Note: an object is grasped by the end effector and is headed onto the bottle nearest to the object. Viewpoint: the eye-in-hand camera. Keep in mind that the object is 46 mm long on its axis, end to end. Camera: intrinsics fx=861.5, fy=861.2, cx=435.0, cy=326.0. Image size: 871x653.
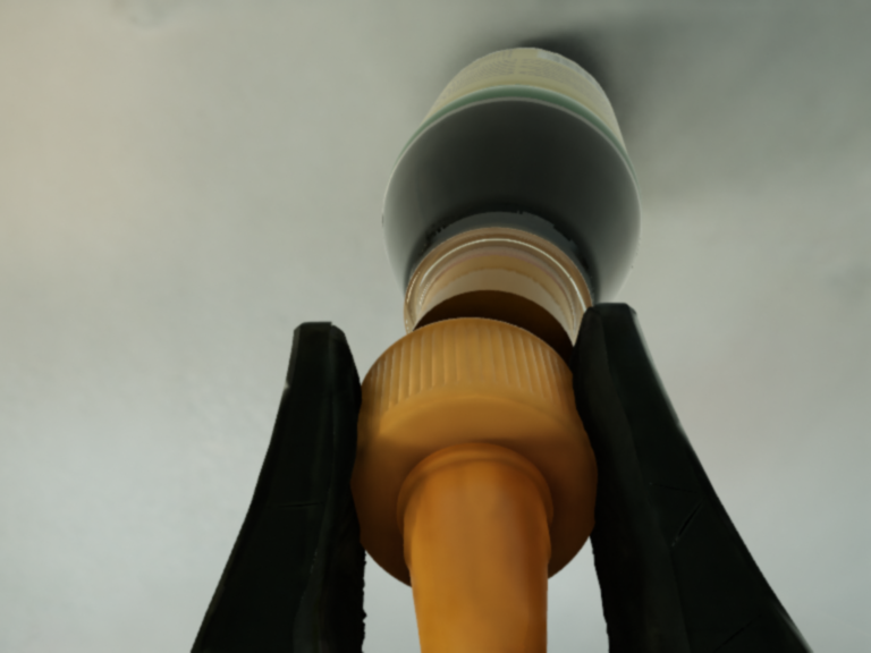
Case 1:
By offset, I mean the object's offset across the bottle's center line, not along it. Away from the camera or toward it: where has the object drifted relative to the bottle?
Away from it
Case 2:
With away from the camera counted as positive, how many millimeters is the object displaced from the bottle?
3 mm
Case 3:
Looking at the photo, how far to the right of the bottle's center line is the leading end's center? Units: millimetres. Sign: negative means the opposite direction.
-2
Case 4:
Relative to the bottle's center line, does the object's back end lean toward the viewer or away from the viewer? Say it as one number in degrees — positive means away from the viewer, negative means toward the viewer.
-1
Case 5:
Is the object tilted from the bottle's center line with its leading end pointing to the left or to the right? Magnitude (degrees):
left, 7°
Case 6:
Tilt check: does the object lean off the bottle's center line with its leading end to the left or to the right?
left
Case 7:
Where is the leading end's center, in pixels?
[468, 419]
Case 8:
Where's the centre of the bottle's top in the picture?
[489, 370]
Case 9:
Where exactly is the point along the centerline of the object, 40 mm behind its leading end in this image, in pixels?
[483, 637]
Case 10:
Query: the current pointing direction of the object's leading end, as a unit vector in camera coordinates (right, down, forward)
[0.00, -0.42, 0.91]
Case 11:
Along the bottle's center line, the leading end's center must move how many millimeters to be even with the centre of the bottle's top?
10 mm
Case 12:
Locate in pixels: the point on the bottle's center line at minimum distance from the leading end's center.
[484, 404]
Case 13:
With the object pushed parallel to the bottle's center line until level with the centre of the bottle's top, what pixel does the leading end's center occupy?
[474, 384]
